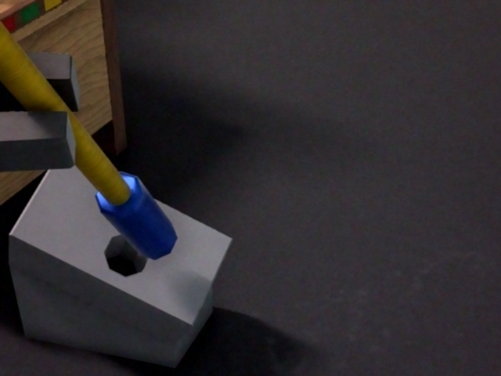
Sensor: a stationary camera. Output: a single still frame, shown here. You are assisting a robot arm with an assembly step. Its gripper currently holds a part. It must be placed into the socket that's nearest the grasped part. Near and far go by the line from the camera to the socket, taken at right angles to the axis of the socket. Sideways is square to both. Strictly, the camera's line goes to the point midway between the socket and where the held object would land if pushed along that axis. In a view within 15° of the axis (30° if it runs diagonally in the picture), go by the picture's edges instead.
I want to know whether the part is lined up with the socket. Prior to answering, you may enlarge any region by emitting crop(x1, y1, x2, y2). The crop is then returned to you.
crop(90, 130, 310, 350)
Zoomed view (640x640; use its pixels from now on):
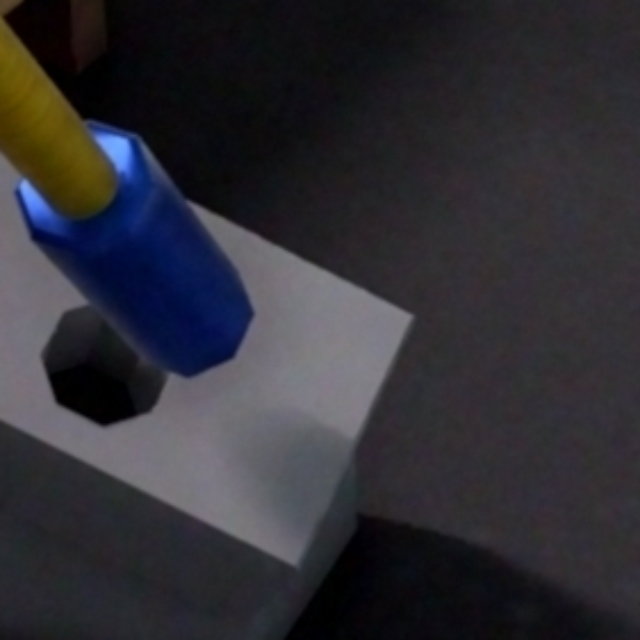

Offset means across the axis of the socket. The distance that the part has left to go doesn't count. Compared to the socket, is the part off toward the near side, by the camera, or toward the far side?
Toward the far side, 4 mm.

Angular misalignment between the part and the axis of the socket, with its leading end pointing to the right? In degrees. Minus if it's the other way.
24

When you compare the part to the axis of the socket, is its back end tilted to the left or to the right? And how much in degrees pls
24 degrees left

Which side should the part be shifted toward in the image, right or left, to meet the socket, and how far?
Left, 7 mm

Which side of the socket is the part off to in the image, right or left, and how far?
Right, 7 mm

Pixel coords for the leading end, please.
(195, 320)

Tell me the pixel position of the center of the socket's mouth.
(108, 361)

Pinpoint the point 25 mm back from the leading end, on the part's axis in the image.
(130, 243)

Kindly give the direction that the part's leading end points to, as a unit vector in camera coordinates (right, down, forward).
[0.18, 0.39, 0.90]

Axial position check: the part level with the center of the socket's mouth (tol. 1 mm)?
no

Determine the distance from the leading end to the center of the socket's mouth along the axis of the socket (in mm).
16

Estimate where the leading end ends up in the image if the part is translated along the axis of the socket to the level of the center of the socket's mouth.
(174, 358)

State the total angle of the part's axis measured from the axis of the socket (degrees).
25

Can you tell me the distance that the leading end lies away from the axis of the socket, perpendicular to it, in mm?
8
